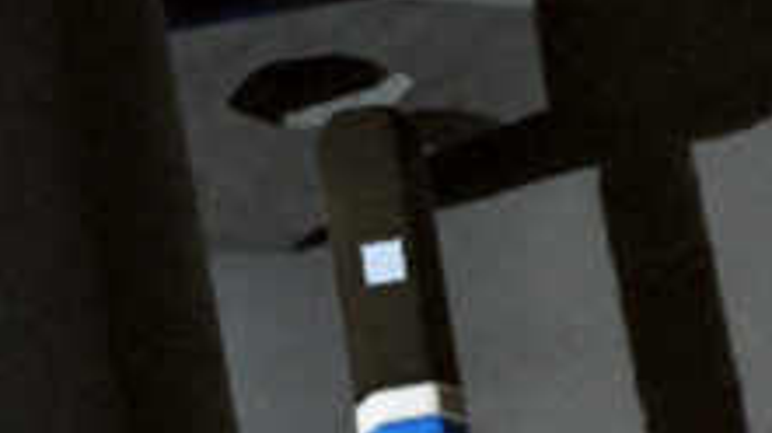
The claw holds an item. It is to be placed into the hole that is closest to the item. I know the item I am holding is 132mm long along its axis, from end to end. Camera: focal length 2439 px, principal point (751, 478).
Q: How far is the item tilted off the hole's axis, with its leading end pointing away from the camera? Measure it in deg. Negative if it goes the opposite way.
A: 1

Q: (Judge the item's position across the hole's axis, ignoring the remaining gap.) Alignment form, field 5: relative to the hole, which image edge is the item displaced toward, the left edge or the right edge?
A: Right edge

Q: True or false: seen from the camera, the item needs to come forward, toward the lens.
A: True

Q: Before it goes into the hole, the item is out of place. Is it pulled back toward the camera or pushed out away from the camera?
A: Pushed out
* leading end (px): (364, 114)
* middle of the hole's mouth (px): (319, 92)
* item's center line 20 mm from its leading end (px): (403, 361)
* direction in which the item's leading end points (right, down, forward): [-0.18, -0.95, 0.24]
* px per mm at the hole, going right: 13.4
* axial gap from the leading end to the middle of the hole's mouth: 0.001 m
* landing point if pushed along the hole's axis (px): (361, 96)
